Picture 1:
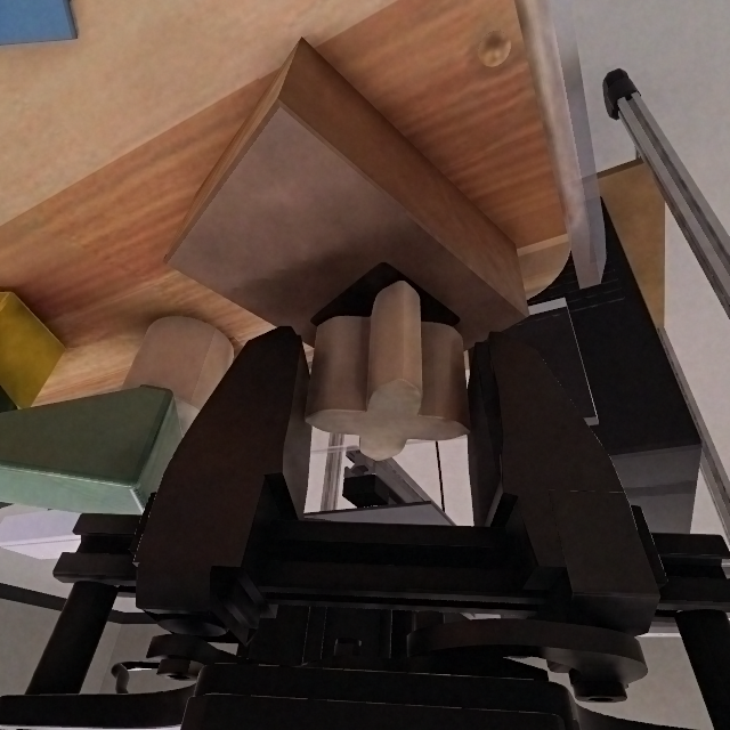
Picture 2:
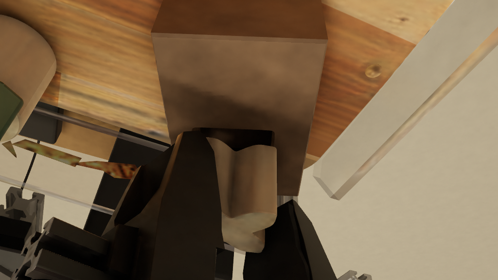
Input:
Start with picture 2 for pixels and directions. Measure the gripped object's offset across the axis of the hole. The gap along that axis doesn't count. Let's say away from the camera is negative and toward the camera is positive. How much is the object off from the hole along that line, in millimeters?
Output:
-2 mm
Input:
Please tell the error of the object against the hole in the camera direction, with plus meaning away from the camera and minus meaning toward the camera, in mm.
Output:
+2 mm
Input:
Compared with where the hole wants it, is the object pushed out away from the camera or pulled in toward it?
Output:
Pushed out
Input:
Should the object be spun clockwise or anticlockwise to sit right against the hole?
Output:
anticlockwise
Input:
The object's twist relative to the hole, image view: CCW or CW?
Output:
CW
